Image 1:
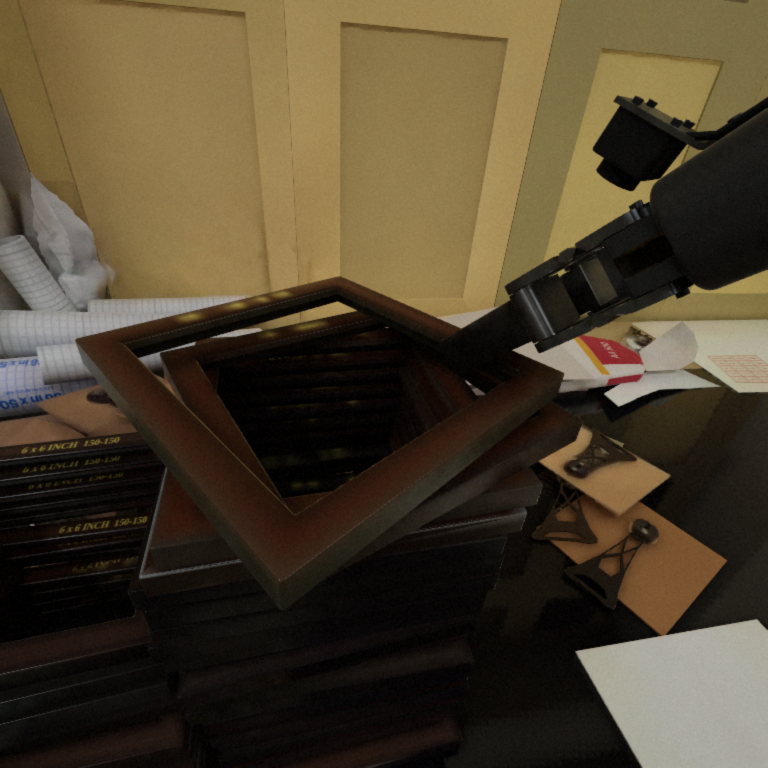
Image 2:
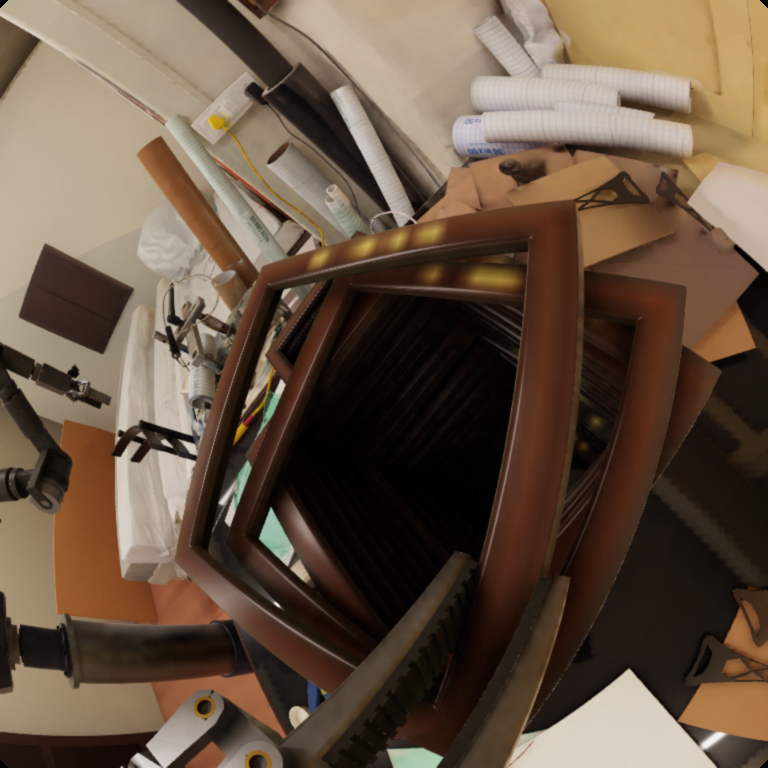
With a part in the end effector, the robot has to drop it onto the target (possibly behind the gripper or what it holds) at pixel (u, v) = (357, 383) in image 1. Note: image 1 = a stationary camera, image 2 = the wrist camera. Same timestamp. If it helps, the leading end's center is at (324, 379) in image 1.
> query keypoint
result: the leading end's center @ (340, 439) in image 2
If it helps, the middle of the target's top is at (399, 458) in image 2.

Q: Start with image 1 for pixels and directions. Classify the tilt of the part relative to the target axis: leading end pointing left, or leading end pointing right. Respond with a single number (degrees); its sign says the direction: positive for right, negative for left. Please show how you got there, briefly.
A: Leading end at (324, 379)
10 mm back along its center line: (324, 363)
If it were straight, that would be at (323, 363)
The difference has a component of 0.3 px right
At about 1.93 px/mm, that's 0.3 / 1.93 = 0.2 mm
Its rear end leans asin(0.2 / 10) = 1° that way, so its leading end points left
Answer: -1

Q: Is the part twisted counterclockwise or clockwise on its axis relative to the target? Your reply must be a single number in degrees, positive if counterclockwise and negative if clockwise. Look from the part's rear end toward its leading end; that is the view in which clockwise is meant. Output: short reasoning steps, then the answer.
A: Across its leading end, its midline runs from (153, 452) to (428, 335)
Matched to the target, that would run from (141, 430) to (447, 345)
So it's rolled about 11° counterclockwise
Answer: 11

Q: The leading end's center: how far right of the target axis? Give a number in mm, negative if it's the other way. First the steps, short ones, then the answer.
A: Leading end at (324, 379), target at (357, 383)
Gap along the axis ≈ 10.9 mm
Pushed straight on, it lands at (324, 396)
Its miss has a component of 33.4 px left
Scale that way ≈ 1.79 px/mm
Offset = 33.4 / 1.79 = 18.7 mm
Answer: -18.7

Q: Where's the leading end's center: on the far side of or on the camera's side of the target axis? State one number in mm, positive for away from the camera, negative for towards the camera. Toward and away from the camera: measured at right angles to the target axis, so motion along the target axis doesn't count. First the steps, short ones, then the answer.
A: Image 1: leading end at (324, 379), target at (357, 383)
Image 2: leading end at (340, 439), target at (399, 458)
Let g be the gap along the axis, d the offset away from image 1's camera, and s the offset to the right in image 1
s ≈ -18.7 mm
In image 1 it looks 1.5 mm out along the axis: 0.84 g + 0.55 d + 0.02 s = 1.5
In image 2 it looks 25.0 mm out along the axis: 0.56 g - 0.47 d - 0.68 s = 25.0
Solving: g = 10.9 mm, d = -13.2 mm
Answer: -13.2

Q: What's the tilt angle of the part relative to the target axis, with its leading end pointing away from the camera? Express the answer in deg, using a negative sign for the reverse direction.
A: 0
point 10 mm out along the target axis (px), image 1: (358, 368)
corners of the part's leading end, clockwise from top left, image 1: (82, 363), (339, 293), (557, 395), (283, 614)
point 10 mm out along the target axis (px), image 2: (385, 454)
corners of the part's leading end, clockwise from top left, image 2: (279, 277), (582, 224), (485, 745), (195, 563)
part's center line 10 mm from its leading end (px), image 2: (323, 433)
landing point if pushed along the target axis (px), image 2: (357, 444)
